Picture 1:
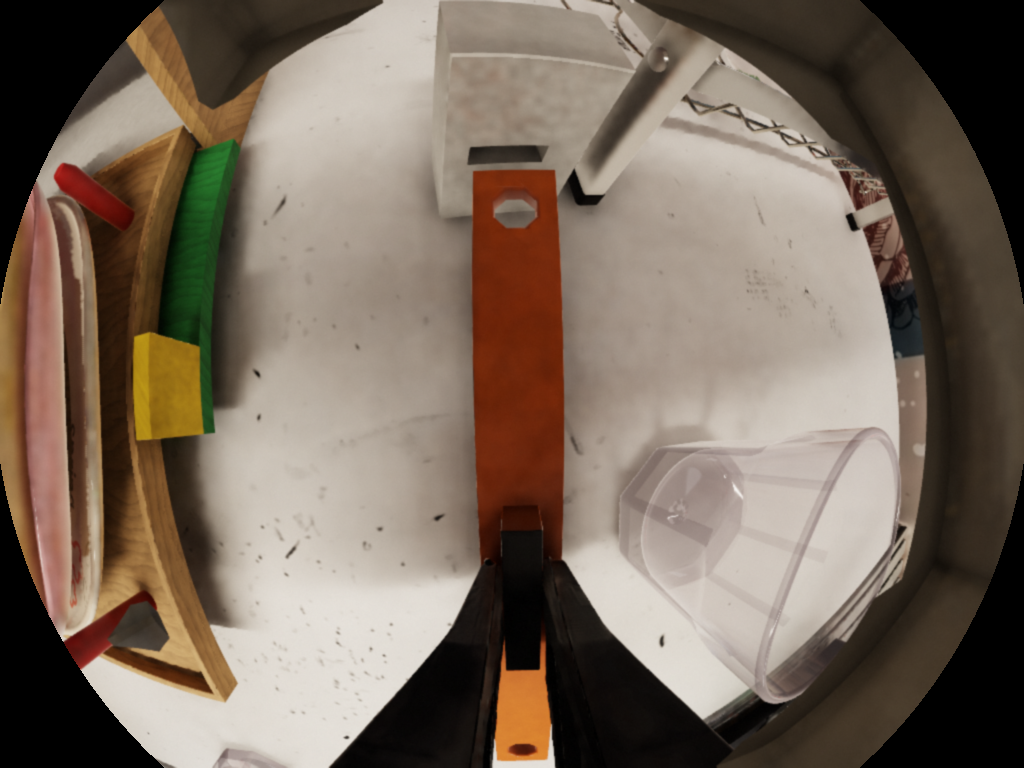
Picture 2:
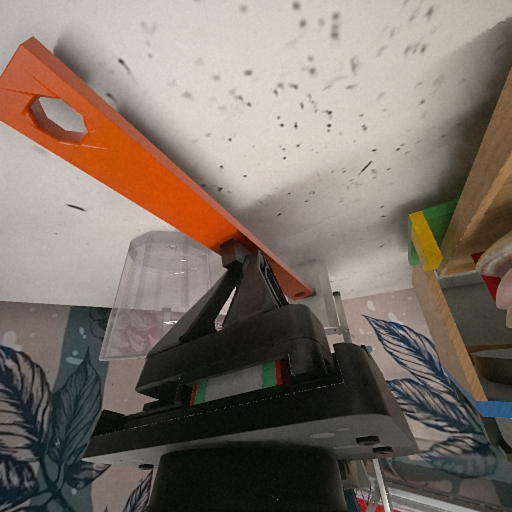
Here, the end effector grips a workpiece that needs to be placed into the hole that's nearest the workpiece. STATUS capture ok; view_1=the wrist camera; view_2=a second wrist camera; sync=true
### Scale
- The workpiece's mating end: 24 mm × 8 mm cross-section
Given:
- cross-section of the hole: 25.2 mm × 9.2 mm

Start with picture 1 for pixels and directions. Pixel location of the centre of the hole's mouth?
(507, 154)
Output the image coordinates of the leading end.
(514, 175)
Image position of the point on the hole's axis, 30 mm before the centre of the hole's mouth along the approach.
(527, 233)
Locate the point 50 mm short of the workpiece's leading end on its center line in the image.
(517, 338)
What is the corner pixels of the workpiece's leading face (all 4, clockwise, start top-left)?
(472, 170), (555, 169), (552, 182), (475, 183)
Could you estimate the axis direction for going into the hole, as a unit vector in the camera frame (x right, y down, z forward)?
[-0.19, -0.98, 0.03]
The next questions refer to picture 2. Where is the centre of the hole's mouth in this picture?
(305, 293)
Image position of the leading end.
(302, 294)
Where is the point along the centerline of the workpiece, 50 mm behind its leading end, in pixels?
(285, 281)
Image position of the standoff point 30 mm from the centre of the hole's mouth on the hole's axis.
(293, 290)
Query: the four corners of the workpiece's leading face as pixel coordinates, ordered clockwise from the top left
(292, 294), (311, 287), (313, 293), (294, 301)
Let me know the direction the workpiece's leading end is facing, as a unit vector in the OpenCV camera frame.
[0.50, 0.39, 0.77]
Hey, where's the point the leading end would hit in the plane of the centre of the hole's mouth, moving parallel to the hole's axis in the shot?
(306, 295)
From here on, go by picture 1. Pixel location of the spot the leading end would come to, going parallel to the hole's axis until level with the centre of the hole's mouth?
(507, 151)
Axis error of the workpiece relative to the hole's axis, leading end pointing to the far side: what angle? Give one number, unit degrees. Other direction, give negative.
-3
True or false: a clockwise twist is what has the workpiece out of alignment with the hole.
False
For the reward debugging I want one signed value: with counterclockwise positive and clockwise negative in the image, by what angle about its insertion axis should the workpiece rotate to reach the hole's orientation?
-12°
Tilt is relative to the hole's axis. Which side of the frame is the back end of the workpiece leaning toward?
Left
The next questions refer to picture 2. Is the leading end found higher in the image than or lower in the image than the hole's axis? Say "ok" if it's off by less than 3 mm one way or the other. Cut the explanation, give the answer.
ok
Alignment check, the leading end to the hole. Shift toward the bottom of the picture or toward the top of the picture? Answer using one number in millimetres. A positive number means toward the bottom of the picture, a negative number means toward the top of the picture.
-1
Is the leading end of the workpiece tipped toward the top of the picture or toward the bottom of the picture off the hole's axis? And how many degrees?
down, 9°
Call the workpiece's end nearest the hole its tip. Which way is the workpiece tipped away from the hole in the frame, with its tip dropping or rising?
dropping
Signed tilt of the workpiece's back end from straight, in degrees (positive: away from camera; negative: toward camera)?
-6°
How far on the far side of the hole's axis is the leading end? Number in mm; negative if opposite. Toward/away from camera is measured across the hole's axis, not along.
-1
